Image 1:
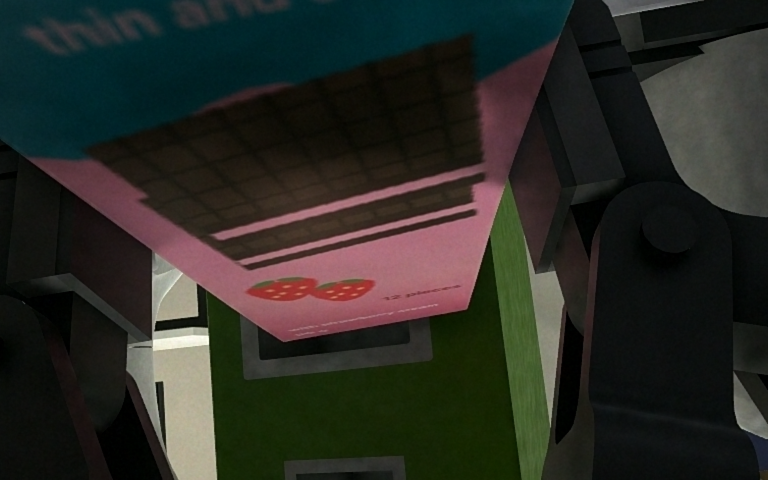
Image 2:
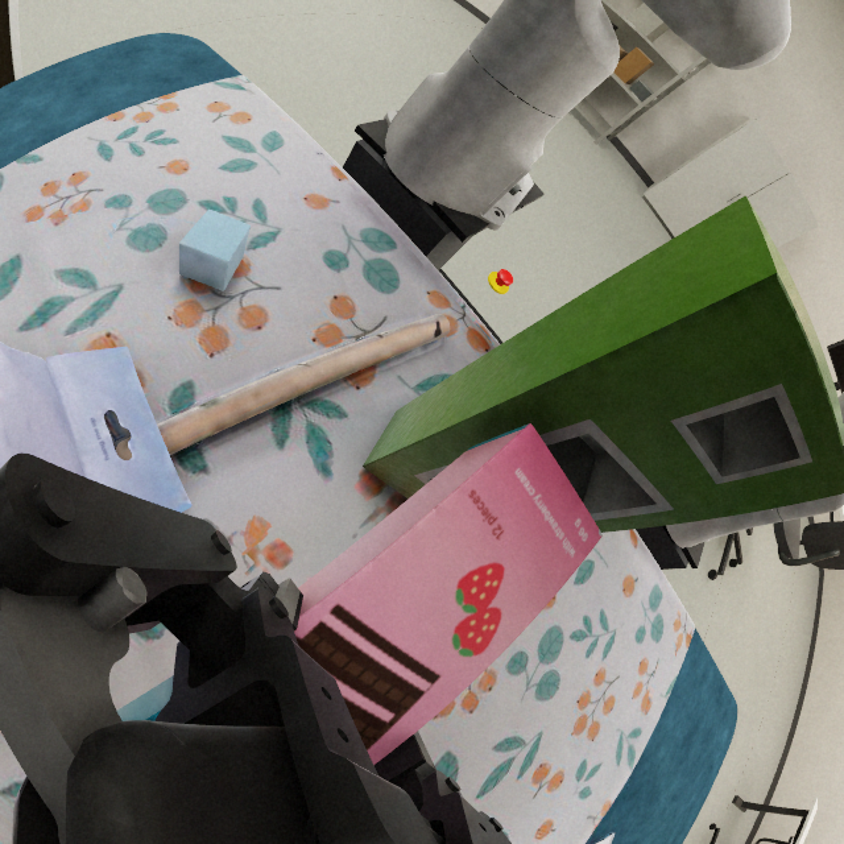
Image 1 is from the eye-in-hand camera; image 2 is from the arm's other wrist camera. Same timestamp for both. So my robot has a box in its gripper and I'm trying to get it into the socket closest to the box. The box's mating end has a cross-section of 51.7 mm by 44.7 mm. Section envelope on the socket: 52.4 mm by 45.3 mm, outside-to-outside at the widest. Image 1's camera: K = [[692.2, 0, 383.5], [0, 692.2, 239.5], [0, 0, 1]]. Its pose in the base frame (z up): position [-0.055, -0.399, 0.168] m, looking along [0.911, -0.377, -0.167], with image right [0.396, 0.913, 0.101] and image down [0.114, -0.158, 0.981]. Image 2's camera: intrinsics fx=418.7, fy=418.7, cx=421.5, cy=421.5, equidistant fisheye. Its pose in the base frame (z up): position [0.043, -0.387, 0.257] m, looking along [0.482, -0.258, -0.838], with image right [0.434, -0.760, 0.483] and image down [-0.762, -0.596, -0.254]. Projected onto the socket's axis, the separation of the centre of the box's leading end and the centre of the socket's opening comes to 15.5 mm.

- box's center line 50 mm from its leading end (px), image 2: [445, 572]
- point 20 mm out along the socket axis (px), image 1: [292, 274]
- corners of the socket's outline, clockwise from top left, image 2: [509, 456], [588, 432], [657, 504], [579, 515]
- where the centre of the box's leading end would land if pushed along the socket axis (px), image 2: [545, 455]

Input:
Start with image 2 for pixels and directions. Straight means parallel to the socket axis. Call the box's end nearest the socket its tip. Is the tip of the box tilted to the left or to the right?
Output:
The tip is tilted to the right.

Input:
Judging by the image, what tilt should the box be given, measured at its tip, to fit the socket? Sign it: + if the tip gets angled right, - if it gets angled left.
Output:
-20°
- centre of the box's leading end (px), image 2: [534, 487]

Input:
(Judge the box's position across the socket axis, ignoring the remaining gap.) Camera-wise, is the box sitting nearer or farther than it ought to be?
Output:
nearer

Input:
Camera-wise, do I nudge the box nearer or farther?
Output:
farther

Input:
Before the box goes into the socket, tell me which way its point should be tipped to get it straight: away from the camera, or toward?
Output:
Toward

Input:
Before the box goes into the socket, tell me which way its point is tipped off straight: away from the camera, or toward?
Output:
Away
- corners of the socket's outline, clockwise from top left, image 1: [249, 221], [395, 192], [412, 344], [259, 360]
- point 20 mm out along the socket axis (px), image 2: [571, 521]
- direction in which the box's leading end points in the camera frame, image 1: [0.05, 0.27, 0.96]
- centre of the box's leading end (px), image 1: [363, 248]
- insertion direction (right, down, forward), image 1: [0.40, 0.11, 0.91]

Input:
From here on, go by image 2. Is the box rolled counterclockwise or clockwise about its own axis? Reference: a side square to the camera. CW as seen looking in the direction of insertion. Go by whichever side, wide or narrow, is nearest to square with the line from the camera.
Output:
clockwise
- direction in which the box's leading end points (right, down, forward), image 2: [0.73, -0.52, 0.44]
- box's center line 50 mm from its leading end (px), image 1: [344, 186]
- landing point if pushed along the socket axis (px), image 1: [385, 253]

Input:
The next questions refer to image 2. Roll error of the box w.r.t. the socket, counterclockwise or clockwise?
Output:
counterclockwise

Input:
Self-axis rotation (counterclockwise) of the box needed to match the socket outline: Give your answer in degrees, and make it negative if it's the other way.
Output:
-5
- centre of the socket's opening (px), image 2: [583, 480]
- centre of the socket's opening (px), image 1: [325, 279]
